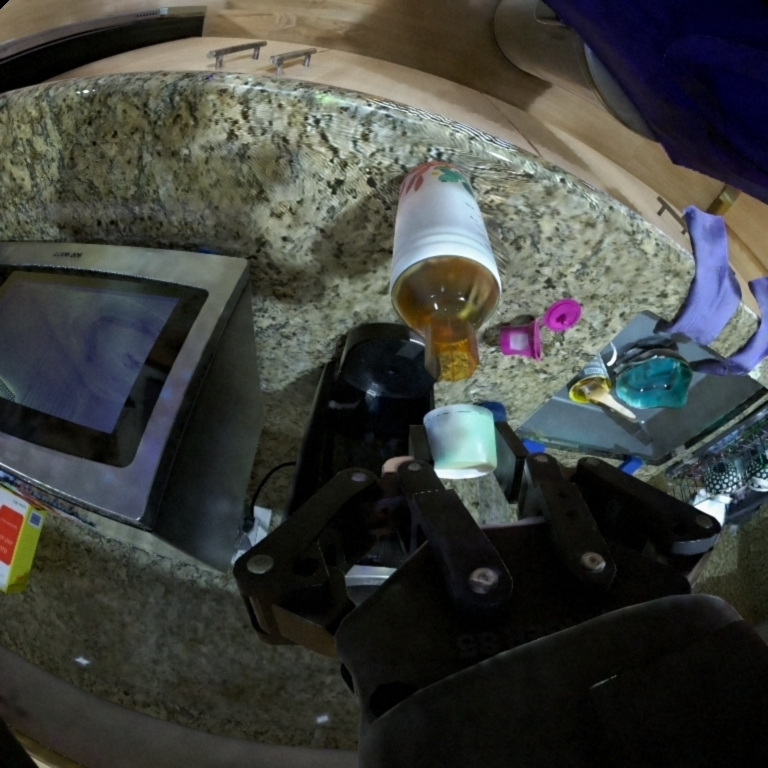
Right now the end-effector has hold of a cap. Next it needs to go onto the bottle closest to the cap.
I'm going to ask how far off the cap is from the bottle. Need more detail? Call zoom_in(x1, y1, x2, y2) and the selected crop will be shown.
zoom_in(360, 320, 570, 530)
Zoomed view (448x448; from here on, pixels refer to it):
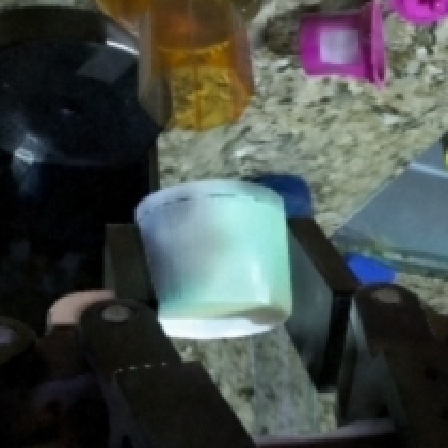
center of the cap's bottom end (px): (209, 210)
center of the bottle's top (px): (196, 98)
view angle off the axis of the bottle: 51°
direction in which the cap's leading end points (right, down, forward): [0.04, -0.88, 0.47]
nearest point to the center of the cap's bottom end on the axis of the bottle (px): (201, 201)
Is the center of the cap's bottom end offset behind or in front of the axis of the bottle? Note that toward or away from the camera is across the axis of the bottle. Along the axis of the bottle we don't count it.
behind
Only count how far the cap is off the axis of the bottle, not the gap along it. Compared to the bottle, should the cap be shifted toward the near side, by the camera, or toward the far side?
Toward the near side, 3.8 mm.
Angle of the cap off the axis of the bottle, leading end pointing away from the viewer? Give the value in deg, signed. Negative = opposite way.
-8
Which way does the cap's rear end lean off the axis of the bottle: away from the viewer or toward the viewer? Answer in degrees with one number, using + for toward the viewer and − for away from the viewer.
-8
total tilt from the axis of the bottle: 8°
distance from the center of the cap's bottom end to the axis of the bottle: 4.1 mm
